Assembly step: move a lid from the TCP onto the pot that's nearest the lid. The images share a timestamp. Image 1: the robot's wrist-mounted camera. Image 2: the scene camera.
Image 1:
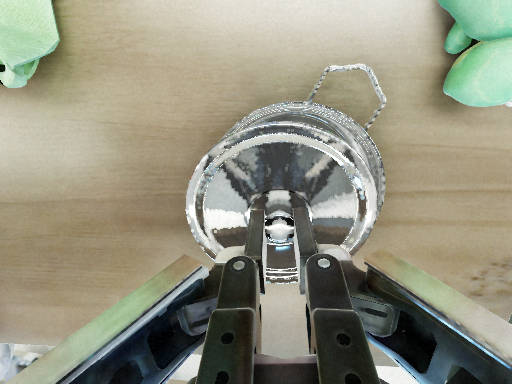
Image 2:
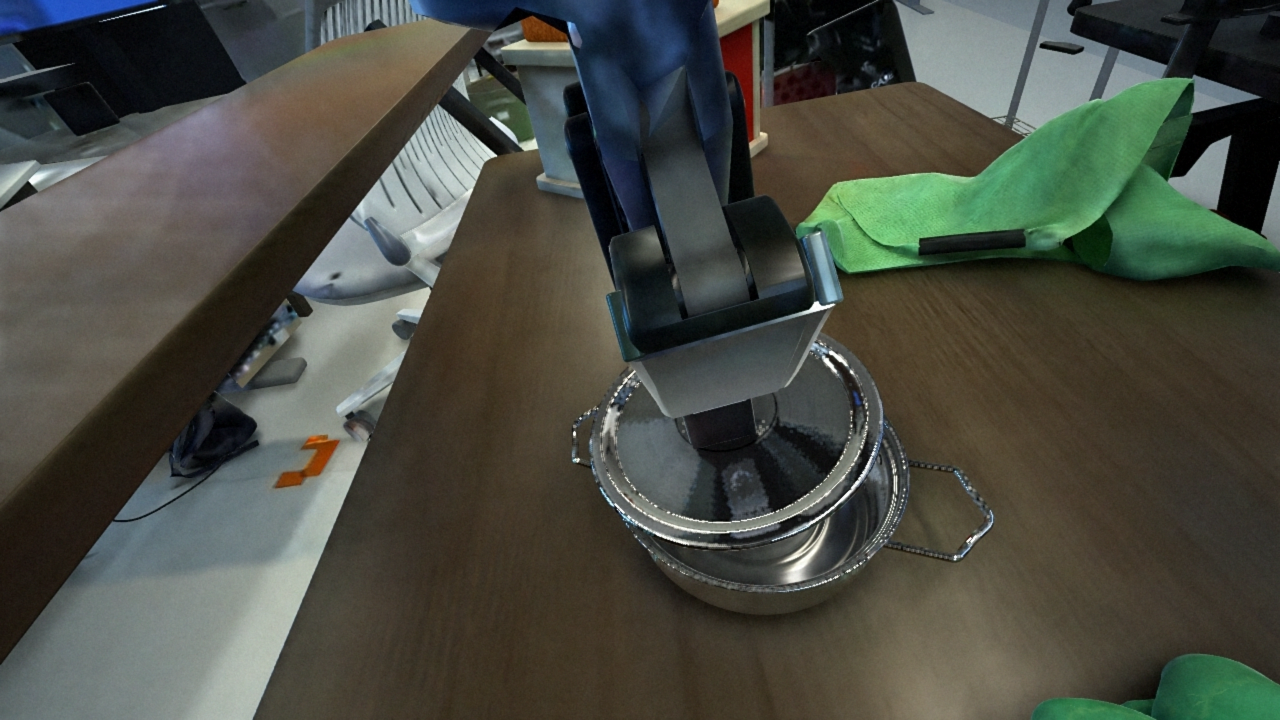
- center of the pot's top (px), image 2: (751, 451)
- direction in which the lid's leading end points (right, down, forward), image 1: [0.06, -0.48, 0.87]
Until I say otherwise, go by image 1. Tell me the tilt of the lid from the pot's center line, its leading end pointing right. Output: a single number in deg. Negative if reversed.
0
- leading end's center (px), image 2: (726, 417)
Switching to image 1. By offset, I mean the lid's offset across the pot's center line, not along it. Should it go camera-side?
Yes.
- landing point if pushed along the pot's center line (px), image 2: (728, 438)
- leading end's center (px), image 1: (279, 214)
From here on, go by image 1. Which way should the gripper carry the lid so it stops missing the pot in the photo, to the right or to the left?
It should carry it to the right.
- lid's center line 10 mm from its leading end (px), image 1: (279, 225)
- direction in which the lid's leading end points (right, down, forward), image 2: [0.28, 0.71, 0.65]
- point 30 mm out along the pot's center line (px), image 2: (749, 390)
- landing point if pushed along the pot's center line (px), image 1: (278, 206)
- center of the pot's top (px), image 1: (292, 195)
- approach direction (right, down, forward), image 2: [0.15, 0.75, 0.65]
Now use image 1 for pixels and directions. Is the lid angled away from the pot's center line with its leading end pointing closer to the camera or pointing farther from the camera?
closer
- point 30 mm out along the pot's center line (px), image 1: (296, 220)
